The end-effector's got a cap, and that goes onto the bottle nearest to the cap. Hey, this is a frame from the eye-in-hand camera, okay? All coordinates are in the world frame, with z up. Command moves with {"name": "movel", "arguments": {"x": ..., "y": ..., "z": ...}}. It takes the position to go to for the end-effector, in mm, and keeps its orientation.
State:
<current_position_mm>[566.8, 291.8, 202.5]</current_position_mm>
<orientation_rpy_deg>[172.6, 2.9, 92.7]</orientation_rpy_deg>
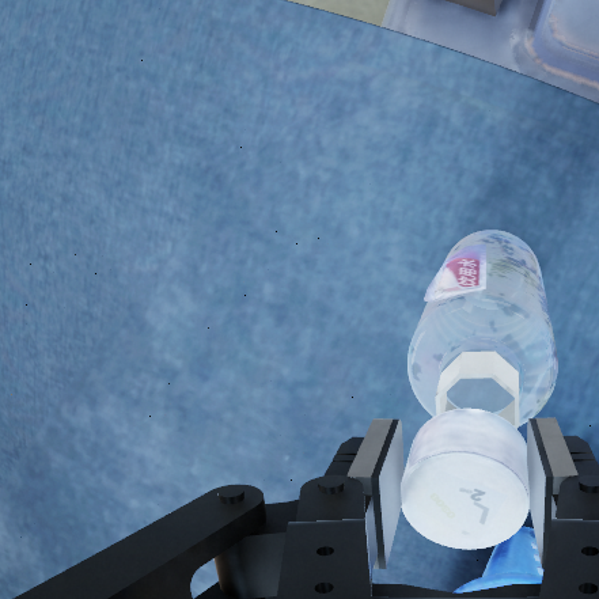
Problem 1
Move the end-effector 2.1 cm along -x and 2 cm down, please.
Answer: {"name": "movel", "arguments": {"x": 545.8, "y": 291.8, "z": 182.5}}
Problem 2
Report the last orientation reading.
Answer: [172.6, 2.9, 92.7]
